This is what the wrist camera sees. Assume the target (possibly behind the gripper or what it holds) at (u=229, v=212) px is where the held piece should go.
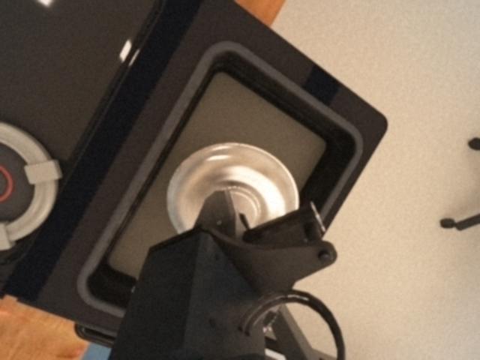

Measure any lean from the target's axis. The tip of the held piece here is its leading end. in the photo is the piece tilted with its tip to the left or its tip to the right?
right

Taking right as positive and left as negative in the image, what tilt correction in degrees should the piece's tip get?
-12°

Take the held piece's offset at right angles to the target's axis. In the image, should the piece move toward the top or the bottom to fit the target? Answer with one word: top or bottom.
bottom

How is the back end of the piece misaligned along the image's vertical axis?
Tilted down
